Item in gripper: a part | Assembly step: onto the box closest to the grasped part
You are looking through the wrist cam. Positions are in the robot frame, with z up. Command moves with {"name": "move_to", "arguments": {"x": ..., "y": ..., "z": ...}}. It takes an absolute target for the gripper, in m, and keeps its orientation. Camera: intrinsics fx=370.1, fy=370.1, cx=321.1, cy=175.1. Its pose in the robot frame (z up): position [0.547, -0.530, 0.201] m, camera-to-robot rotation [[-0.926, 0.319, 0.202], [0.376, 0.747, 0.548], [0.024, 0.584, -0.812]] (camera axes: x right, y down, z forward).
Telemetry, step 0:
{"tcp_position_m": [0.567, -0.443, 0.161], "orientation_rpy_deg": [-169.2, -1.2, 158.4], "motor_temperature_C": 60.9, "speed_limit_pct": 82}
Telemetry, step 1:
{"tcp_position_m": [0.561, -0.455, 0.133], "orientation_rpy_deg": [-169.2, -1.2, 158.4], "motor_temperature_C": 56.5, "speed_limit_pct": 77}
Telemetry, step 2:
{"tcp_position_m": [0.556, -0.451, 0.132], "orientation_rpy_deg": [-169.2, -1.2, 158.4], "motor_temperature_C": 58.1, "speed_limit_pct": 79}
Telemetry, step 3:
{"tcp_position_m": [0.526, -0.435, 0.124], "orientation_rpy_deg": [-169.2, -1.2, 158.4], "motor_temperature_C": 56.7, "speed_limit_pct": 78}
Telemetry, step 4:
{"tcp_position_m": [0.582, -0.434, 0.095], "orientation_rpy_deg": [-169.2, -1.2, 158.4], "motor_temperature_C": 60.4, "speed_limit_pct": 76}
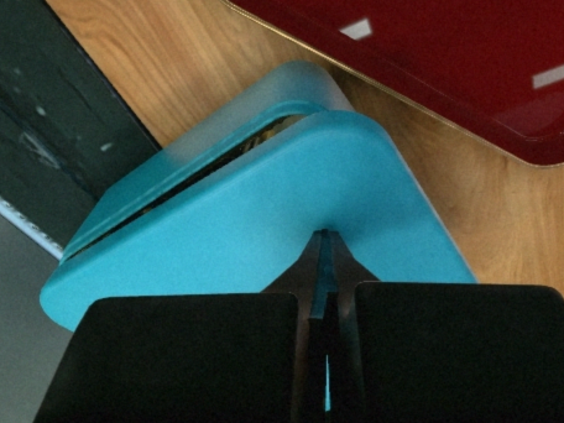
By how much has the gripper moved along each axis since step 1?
[0.021, 0.021, -0.038]
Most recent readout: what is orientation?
[-169.2, -1.2, 158.4]
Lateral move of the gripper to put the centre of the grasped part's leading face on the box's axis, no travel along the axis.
{"name": "move_to", "arguments": {"x": 0.597, "y": -0.432, "z": 0.095}}
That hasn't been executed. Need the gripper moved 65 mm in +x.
{"name": "move_to", "arguments": {"x": 0.647, "y": -0.434, "z": 0.095}}
